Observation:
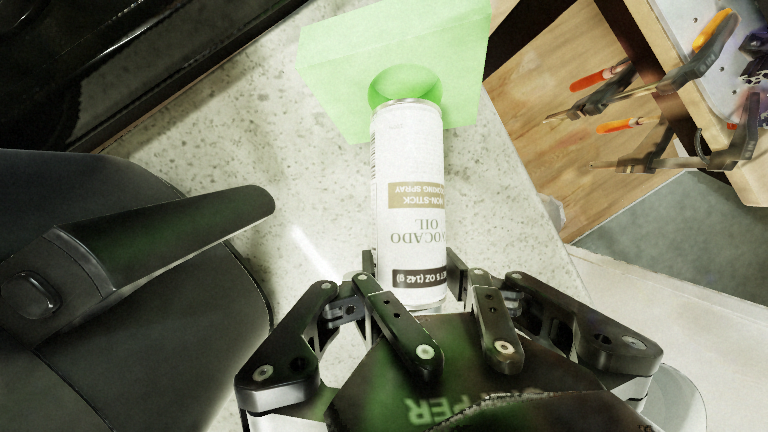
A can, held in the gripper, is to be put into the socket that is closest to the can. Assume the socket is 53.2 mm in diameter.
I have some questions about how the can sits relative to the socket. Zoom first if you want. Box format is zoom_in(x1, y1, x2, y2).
zoom_in(220, 40, 610, 430)
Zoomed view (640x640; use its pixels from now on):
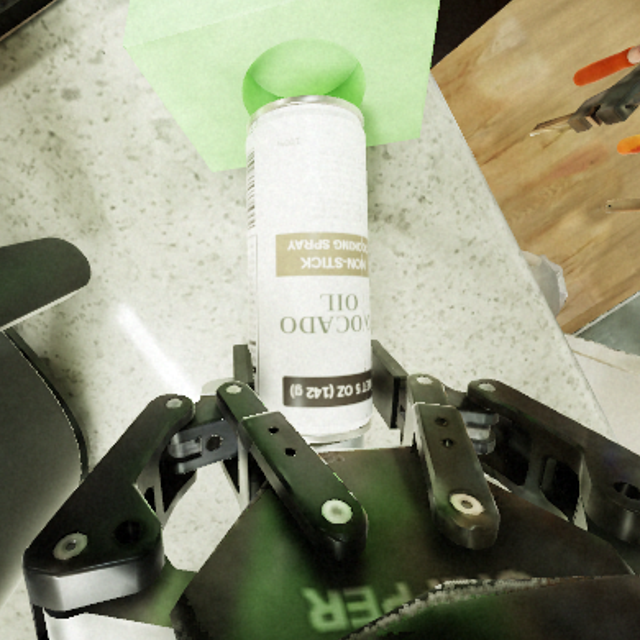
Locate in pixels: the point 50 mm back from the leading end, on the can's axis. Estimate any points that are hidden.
(306, 238)
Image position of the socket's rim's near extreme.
(301, 38)
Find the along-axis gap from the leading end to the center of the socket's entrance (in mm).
11 mm
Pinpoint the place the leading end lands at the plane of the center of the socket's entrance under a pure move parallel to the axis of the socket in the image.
(303, 106)
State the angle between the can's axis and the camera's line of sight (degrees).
64.3°
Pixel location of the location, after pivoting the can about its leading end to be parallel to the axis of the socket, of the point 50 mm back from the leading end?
(306, 228)
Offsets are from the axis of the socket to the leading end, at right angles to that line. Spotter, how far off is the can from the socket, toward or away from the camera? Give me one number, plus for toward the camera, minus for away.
-6 mm
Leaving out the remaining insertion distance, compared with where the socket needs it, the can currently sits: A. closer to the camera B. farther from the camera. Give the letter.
B
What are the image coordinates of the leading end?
(304, 126)
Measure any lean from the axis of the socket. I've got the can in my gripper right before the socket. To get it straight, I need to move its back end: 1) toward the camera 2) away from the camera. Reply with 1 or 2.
1
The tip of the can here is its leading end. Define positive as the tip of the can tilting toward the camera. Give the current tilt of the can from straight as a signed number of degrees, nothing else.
15.0
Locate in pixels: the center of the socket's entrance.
(302, 95)
